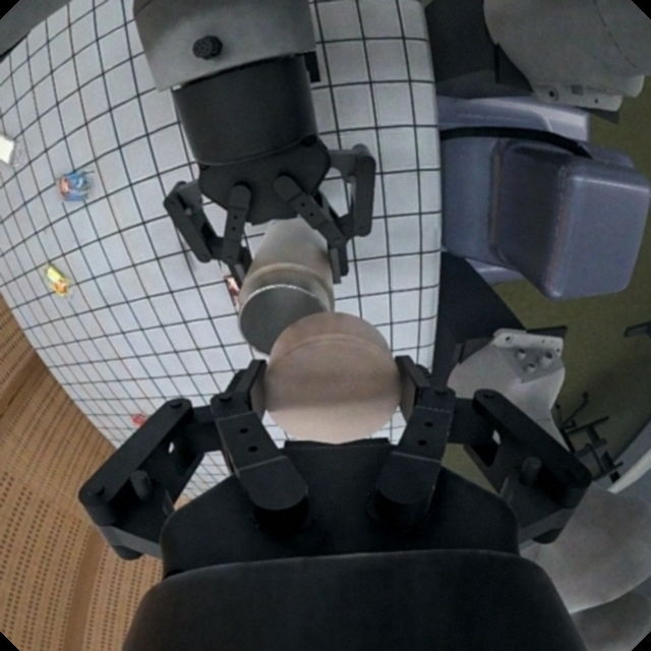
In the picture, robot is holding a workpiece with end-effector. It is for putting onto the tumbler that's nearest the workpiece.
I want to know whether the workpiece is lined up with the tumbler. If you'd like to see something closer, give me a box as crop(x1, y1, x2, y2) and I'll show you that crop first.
crop(170, 210, 510, 550)
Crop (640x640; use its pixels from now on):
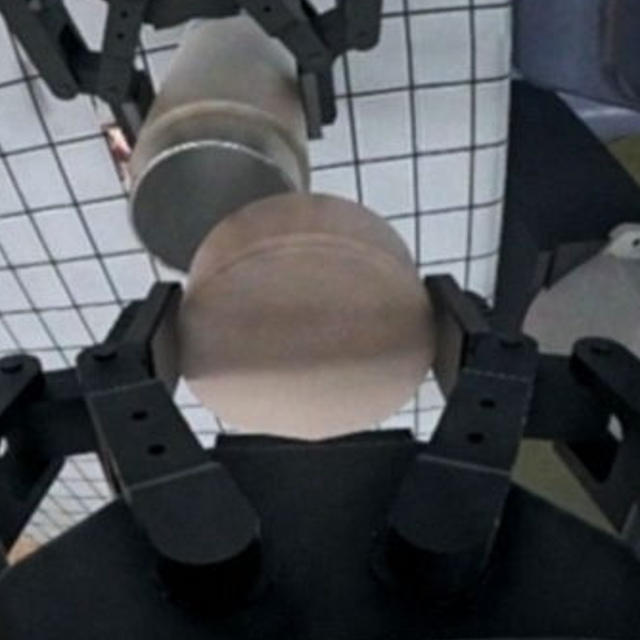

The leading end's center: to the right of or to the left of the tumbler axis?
Right
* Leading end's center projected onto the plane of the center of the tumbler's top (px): [299, 225]
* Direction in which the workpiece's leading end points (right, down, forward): [-0.01, -0.42, 0.91]

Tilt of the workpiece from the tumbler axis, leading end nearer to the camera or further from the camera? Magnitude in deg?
Further, 11°

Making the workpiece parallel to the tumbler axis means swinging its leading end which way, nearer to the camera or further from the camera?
Nearer

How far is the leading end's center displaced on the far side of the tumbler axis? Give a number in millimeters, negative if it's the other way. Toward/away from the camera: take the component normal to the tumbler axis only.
+1.4
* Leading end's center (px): [303, 298]
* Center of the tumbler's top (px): [214, 219]
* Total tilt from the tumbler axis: 11°
